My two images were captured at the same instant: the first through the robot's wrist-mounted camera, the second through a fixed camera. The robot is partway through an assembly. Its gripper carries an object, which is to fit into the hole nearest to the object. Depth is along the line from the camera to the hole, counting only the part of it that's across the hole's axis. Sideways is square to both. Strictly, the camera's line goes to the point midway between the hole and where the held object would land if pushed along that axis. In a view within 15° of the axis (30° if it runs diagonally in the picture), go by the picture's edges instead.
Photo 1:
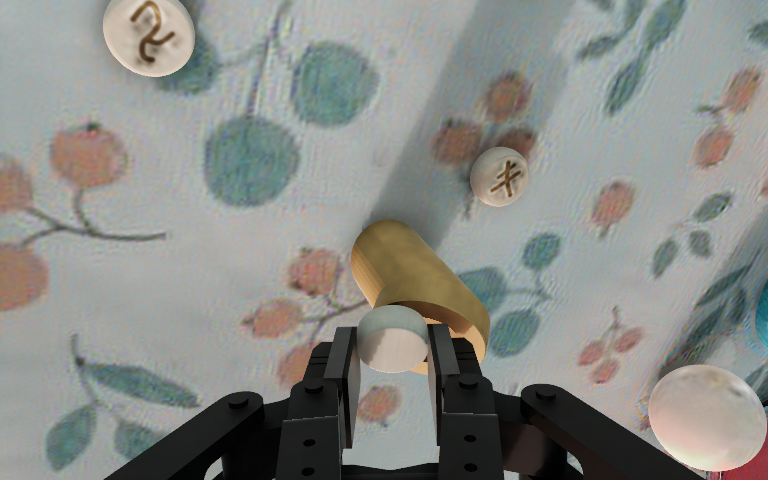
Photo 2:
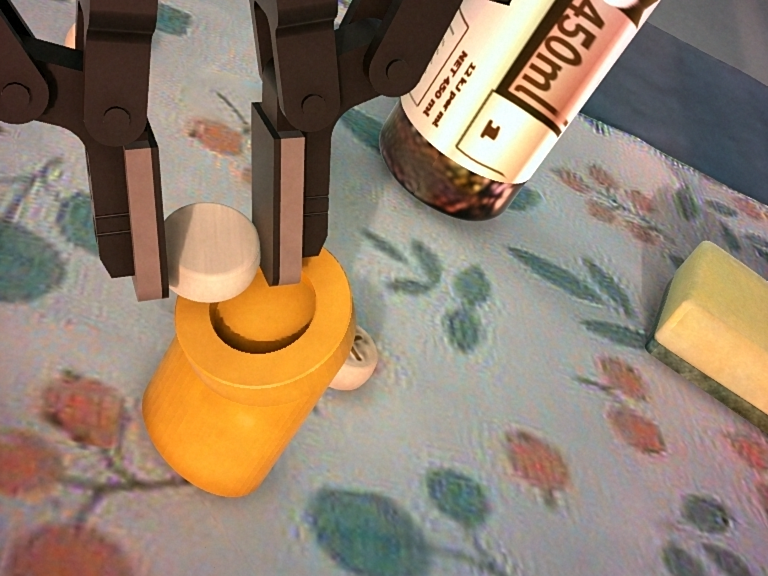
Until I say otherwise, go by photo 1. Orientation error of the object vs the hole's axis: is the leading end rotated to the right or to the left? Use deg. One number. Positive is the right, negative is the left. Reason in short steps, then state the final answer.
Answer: Leading end at (392, 328)
10 mm back along its center line: (393, 351)
If it were straight, that would be at (384, 351)
The difference has a component of 7.9 px to the right
At about 3.11 px/mm, that's 7.9 / 3.11 = 2.5 mm
Its tail end leans asin(2.5 / 10) = 14° that way, so its leading end points to the left
So: -14
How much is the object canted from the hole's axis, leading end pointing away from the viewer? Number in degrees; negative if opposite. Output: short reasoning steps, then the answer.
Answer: Leading end at (392, 328)
10 mm back along its center line: (393, 351)
If it were straight, that would be at (384, 351)
The difference has a component of 2.2 px toward the viewer
At about 1.77 px/mm, that's 2.2 / 1.77 = 1.2 mm
Its tail end leans asin(1.2 / 10) = 7° that way, so its leading end points away from the viewer
So: 7
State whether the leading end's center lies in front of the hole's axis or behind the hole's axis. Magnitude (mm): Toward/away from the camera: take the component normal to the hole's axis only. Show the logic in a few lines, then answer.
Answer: Photo 1: leading end at (392, 328), hole at (425, 340)
Photo 2: leading end at (207, 265), hole at (262, 305)
Let g be the gap along the axis, d the offset away from photo 1's camera, and s the offset to the right in photo 1
s ≈ -12.1 mm
In photo 1 it looks -1.1 mm out along the axis: 0.81 g + 0.59 d + 0.02 s = -1.1
In photo 2 it looks 13.3 mm out along the axis: 0.5 g - 0.83 d - 0.24 s = 13.3
Solving: g = 5.6 mm, d = -9.1 mm
So: 9.1 mm in front
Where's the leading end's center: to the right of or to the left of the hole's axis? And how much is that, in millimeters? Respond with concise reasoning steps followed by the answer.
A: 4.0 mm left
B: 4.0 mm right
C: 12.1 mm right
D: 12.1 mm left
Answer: Leading end at (392, 328), hole at (425, 340)
Gap along the axis ≈ 5.6 mm
Pushed straight in, it lands at (396, 315)
Its miss has a component of 35.1 px to the left
Scale that way ≈ 2.89 px/mm
Offset = 35.1 / 2.89 = 12.1 mm
So: D
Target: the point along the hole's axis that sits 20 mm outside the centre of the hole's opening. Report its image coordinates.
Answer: (412, 389)
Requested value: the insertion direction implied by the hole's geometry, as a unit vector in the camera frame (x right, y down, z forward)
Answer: [0.26, -0.66, 0.70]
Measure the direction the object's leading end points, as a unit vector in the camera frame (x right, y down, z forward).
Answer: [-0.01, -0.62, 0.78]
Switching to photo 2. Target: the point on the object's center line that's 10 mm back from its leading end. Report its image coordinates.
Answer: (209, 238)
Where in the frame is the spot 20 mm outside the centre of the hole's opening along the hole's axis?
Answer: (247, 262)
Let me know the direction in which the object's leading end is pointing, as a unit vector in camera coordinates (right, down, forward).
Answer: [-0.18, 0.60, 0.78]
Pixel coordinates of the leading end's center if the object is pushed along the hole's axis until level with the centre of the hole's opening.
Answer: (212, 276)
